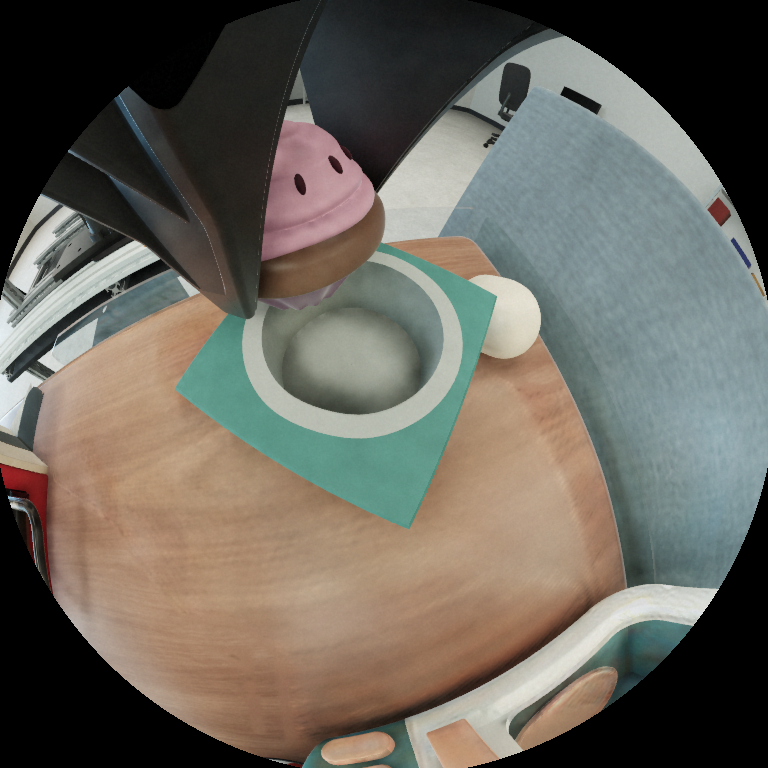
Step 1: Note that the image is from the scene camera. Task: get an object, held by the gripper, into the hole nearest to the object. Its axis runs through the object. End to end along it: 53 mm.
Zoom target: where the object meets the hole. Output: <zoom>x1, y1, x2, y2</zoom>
<zoom>90, 50, 560, 520</zoom>
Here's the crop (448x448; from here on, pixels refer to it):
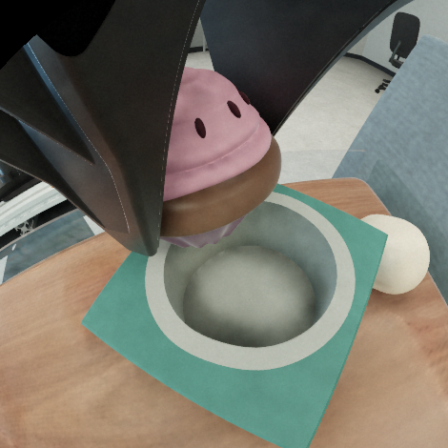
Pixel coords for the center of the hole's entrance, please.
[250, 260]
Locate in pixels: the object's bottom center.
[201, 219]
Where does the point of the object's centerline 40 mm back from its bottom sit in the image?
[179, 114]
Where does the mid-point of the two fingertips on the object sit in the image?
[206, 185]
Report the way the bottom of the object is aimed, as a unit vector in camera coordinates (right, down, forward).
[-0.07, 0.37, 0.93]
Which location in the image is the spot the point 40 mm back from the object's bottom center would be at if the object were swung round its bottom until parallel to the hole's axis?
[186, 114]
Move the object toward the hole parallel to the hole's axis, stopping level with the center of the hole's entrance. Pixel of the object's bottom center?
[202, 224]
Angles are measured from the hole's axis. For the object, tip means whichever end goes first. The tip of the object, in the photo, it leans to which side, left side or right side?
right
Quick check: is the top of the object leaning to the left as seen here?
Yes.
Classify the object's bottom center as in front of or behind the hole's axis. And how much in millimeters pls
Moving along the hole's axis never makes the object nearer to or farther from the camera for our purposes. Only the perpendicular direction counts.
Behind, 18 mm
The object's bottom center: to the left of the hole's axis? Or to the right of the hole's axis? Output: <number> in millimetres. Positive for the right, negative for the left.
-15
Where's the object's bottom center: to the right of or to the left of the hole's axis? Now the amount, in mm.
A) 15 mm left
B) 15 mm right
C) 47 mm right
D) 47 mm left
A
